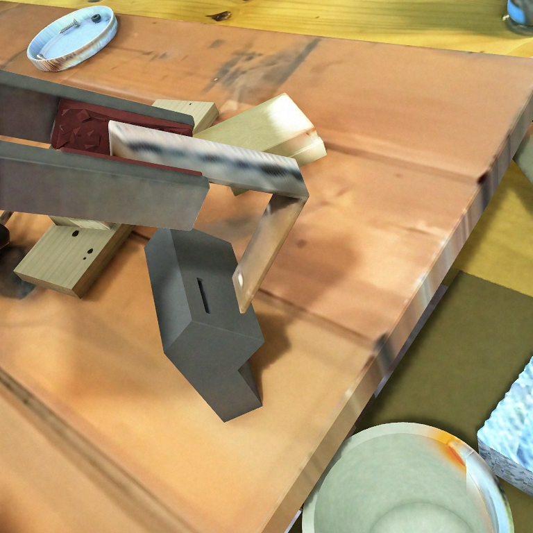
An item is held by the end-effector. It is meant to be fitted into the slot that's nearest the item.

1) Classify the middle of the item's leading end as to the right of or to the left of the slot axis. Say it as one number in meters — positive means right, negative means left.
0.0101
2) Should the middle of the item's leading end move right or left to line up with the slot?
Left
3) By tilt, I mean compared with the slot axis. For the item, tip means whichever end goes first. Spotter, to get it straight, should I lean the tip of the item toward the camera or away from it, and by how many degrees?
Toward the camera, 14.7°
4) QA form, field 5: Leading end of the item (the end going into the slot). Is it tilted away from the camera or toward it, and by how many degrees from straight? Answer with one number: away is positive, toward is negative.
14.7°
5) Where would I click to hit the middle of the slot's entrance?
[204, 295]
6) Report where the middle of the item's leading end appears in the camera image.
[237, 295]
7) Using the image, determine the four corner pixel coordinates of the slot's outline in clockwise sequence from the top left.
[196, 277], [203, 279], [213, 315], [205, 312]
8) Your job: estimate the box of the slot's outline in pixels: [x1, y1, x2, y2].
[196, 277, 213, 315]
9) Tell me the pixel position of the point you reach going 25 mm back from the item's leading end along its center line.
[261, 254]
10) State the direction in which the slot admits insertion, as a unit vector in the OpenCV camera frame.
[-0.60, 0.67, 0.44]
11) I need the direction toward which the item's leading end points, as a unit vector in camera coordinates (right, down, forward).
[-0.39, 0.65, 0.65]
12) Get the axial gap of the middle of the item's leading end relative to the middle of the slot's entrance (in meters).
0.0096 m
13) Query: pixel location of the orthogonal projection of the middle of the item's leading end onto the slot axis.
[218, 280]
